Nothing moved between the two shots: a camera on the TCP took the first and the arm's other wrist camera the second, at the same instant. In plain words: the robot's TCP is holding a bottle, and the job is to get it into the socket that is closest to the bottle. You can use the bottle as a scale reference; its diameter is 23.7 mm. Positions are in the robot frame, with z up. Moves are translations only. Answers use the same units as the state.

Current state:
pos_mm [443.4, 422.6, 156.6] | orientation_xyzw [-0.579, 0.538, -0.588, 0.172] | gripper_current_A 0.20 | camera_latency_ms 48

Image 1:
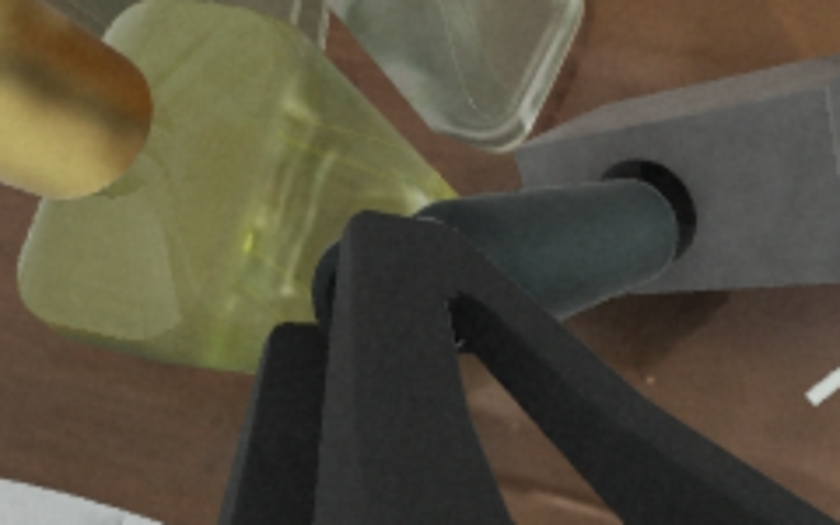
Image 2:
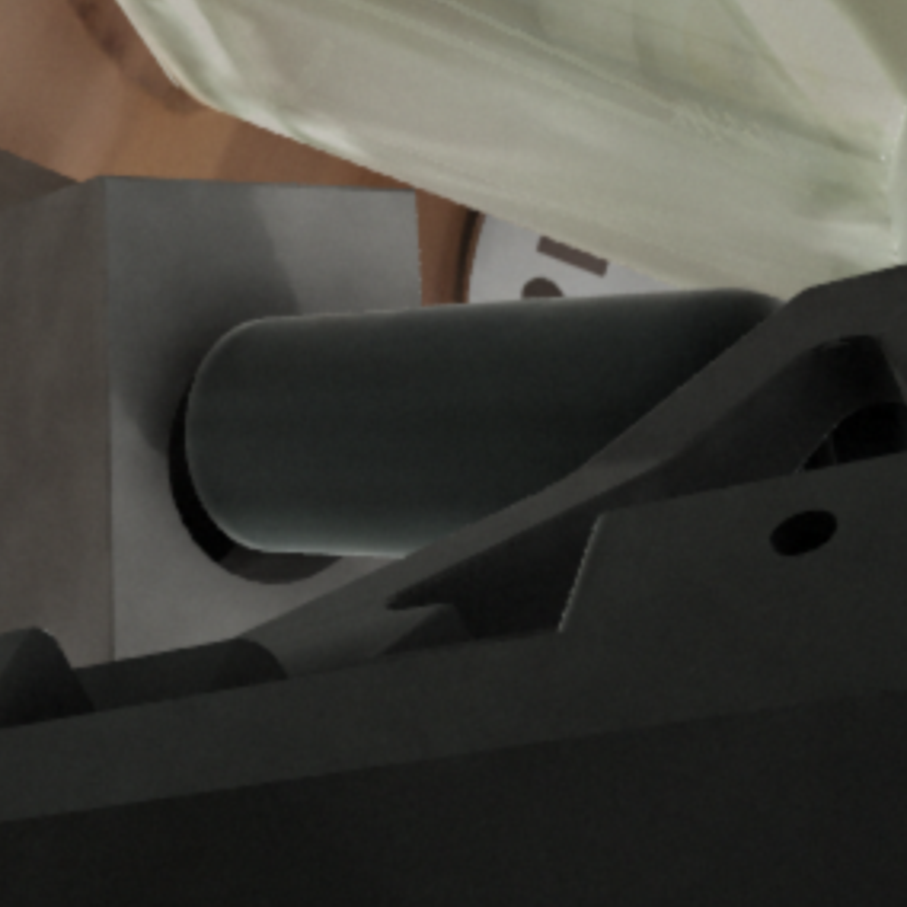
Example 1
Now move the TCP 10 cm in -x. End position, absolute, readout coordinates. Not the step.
[343.4, 422.6, 156.6]
